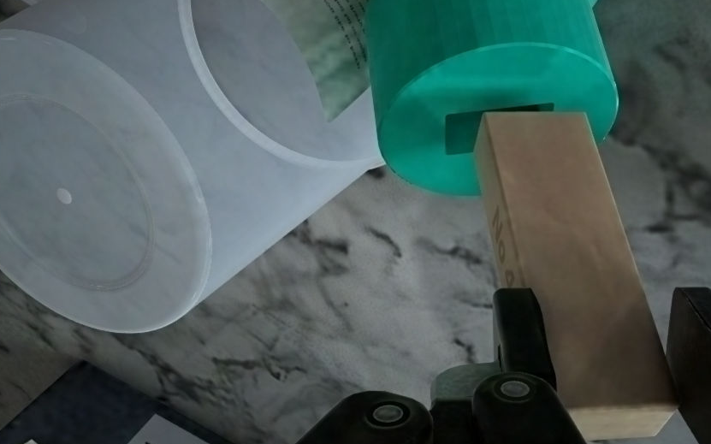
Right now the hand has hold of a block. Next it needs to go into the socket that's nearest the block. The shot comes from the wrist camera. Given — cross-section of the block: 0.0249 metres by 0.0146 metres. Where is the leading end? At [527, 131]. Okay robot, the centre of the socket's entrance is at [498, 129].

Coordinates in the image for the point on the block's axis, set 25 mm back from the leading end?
[549, 213]

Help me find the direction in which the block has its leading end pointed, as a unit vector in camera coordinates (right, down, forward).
[-0.12, -0.80, 0.59]

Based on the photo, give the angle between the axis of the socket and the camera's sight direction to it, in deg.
53.5

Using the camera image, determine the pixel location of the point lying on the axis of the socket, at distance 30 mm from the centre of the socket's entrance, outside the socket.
[519, 227]

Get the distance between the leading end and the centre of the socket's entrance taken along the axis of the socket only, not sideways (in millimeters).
12

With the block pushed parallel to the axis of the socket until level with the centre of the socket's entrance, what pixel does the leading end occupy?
[518, 92]

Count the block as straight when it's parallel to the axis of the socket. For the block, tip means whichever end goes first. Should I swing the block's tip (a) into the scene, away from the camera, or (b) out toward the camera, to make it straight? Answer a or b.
b

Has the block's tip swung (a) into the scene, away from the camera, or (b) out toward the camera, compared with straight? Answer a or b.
a

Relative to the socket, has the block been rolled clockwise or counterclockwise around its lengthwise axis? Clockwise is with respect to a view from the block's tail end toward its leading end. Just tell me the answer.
clockwise

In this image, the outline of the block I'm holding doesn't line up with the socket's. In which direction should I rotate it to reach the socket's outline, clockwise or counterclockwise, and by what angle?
Counterclockwise, 8.8°.

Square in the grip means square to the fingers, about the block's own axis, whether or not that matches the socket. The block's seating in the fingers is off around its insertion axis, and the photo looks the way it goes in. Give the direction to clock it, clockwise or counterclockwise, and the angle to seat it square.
counterclockwise, 7.4°

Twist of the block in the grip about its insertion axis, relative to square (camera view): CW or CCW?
CW

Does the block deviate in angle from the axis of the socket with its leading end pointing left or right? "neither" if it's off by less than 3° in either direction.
neither

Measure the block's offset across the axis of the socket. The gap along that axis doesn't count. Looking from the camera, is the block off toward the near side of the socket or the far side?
Near side

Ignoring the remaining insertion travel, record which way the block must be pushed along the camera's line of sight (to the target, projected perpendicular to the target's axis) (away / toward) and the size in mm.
Away, 13 mm

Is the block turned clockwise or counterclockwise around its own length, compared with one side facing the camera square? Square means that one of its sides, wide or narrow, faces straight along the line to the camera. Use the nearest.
clockwise

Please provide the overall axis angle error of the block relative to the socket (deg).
5.6
